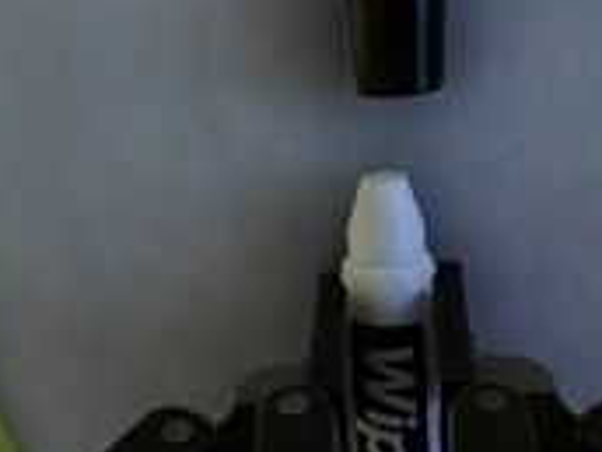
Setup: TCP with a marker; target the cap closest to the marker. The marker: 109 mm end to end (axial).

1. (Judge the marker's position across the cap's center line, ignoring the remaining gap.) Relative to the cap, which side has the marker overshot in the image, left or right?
Left

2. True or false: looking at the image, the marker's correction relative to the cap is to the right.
True

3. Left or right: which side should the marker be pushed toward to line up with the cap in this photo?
right
